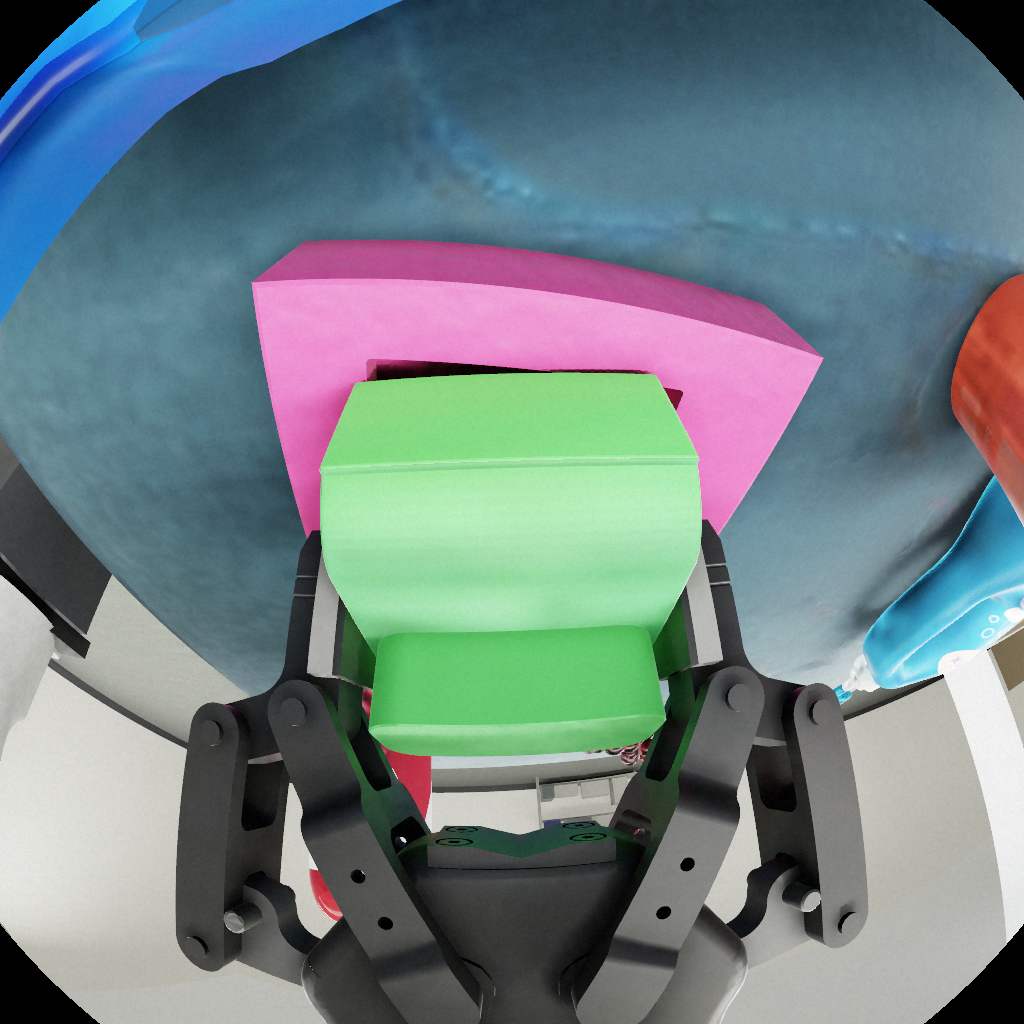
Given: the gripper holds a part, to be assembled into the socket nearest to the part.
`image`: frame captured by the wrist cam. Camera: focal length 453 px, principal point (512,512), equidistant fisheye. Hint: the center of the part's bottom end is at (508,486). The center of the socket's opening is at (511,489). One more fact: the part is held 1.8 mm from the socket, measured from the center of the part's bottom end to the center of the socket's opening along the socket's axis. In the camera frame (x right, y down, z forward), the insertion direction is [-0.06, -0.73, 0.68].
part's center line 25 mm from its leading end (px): (512,571)
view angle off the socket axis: 44.5°
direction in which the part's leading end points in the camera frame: [-0.03, -0.74, 0.68]
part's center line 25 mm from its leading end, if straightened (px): (514,571)
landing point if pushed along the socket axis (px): (508,480)
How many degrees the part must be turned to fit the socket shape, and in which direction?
8.5° clockwise
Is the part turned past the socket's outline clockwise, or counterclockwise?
counterclockwise
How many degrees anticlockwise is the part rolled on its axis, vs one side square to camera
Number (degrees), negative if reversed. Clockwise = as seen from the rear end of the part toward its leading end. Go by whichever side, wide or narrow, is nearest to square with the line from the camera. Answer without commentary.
-0.9
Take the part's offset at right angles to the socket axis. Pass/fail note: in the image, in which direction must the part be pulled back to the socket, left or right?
Right
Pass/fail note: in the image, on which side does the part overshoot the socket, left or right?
Left
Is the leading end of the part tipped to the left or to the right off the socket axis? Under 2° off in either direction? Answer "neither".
neither
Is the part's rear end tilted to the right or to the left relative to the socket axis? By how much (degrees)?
1.3° left
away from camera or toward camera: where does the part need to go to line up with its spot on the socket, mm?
away from camera, 2.8 mm
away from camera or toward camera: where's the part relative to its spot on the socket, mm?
toward camera, 2.8 mm
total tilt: 1.3°
